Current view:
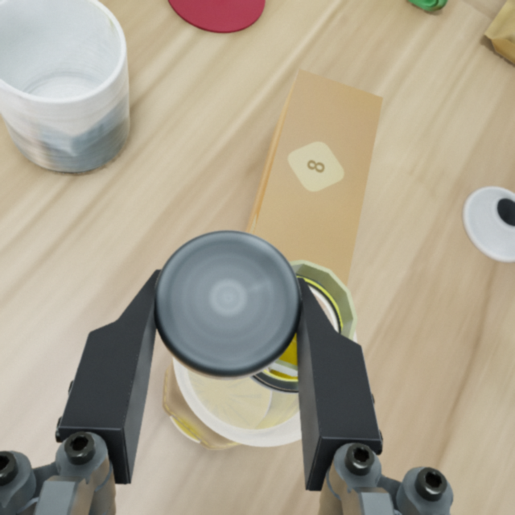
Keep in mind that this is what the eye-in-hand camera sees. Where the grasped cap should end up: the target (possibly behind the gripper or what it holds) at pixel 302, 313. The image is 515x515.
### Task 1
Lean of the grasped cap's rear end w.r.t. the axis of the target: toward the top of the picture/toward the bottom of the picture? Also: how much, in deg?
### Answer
3° down
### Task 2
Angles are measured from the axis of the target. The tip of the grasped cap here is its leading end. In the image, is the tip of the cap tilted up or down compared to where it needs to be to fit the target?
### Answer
up
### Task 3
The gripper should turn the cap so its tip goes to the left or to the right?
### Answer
So the tip goes to the left.
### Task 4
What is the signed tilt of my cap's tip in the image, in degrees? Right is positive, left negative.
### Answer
8°
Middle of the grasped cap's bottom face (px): (227,307)
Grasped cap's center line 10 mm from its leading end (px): (228,300)
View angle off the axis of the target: 21°
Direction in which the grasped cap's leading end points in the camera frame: [-0.06, 0.29, 0.96]
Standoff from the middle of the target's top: 6 mm
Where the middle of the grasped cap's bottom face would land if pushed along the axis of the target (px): (224,312)
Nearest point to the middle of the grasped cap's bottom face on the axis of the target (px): (308,309)
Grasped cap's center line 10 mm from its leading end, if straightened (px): (232,298)
